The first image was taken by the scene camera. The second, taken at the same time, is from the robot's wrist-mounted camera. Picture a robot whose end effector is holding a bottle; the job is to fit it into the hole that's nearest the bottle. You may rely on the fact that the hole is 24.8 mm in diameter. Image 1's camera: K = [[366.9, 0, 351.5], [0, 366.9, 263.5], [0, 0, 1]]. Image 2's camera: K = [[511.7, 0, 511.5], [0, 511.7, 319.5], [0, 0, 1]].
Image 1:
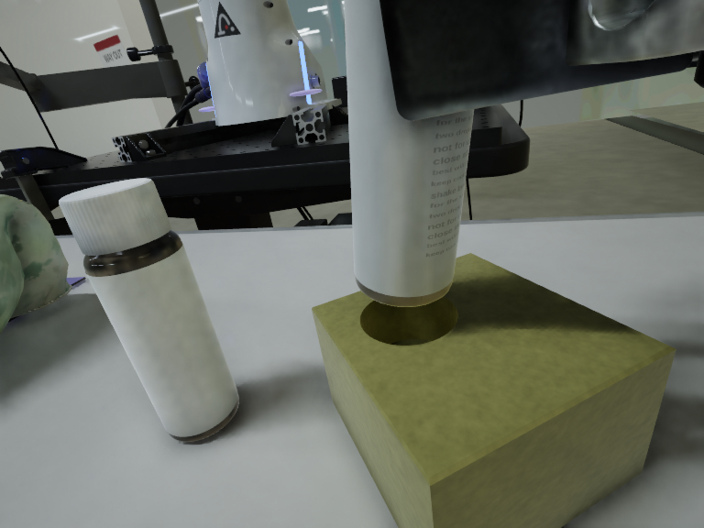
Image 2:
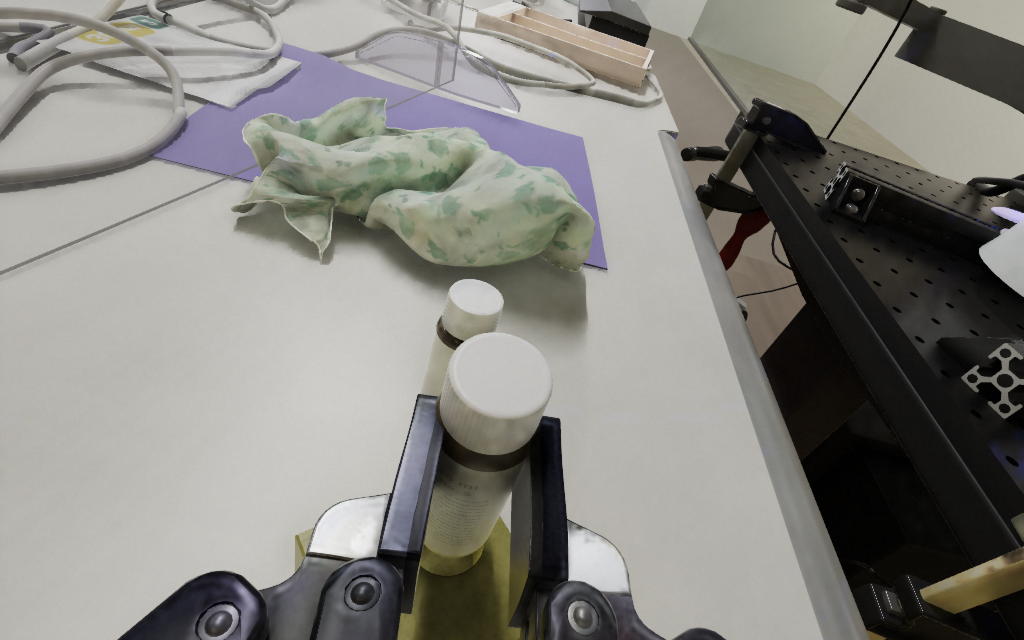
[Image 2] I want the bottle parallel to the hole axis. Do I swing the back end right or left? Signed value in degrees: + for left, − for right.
-1
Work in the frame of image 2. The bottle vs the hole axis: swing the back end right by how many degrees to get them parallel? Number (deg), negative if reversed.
1
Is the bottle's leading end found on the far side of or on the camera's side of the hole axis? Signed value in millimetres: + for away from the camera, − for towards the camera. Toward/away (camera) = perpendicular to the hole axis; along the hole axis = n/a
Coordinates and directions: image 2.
0.5
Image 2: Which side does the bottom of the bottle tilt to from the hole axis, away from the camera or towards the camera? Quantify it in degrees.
away, 8°
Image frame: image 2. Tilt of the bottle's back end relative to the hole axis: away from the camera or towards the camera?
towards
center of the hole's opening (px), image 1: [407, 314]
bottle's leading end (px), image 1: [402, 281]
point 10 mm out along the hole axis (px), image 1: [404, 280]
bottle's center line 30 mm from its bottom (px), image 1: [407, 159]
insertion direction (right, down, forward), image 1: [0.15, 0.90, 0.42]
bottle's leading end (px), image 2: [453, 519]
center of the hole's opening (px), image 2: [446, 534]
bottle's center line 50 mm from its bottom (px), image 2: [479, 440]
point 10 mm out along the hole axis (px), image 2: [452, 519]
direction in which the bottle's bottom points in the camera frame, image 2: [-0.21, 0.65, 0.73]
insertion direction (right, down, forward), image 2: [-0.27, 0.73, 0.63]
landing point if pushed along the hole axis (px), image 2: [447, 533]
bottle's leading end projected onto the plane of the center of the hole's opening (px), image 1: [405, 314]
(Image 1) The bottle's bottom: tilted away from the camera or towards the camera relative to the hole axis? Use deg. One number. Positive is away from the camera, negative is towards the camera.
4
